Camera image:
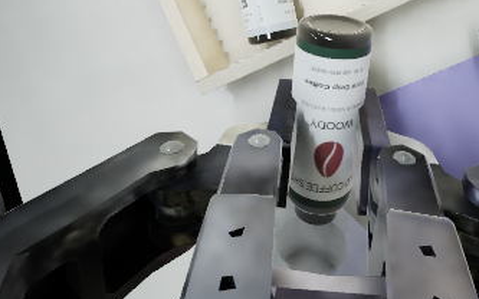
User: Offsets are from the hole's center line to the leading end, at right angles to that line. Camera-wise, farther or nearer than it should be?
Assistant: Farther
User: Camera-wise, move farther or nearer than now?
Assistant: Nearer
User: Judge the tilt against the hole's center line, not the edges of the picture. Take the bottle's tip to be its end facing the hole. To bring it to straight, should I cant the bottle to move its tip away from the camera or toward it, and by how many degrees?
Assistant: Tip toward the camera, 2.0°
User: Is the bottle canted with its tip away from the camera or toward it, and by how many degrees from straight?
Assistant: Tip away from the camera, 2.0°
